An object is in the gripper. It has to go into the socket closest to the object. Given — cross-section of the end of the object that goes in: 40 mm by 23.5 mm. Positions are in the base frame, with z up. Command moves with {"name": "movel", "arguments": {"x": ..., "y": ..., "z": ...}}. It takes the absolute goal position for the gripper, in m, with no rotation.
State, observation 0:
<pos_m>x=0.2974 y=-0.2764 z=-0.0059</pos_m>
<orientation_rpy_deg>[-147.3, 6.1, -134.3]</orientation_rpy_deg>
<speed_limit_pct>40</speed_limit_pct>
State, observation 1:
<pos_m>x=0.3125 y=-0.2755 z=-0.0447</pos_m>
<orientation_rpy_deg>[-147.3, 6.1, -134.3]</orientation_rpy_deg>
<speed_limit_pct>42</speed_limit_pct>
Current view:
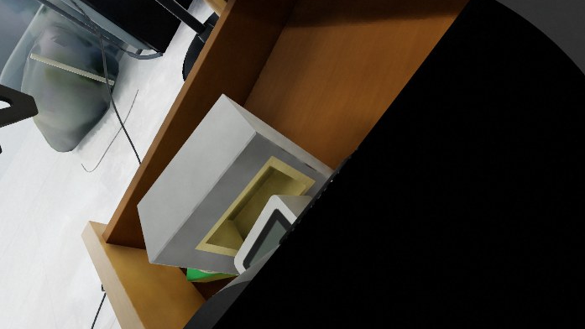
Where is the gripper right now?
x=0.3125 y=-0.2755 z=-0.0447

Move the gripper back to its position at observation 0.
{"name": "movel", "arguments": {"x": 0.2974, "y": -0.2764, "z": -0.0059}}
